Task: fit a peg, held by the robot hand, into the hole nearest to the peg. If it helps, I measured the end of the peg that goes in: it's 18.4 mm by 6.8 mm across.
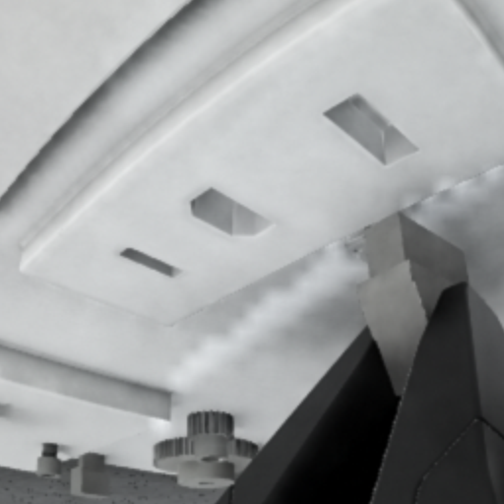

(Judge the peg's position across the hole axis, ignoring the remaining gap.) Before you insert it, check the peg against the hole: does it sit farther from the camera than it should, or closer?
Farther

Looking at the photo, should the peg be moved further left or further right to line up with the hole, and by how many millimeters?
Further left, 4.8 mm

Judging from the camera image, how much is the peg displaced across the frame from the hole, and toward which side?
4.8 mm toward the right

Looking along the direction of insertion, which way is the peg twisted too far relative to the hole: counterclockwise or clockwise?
counterclockwise
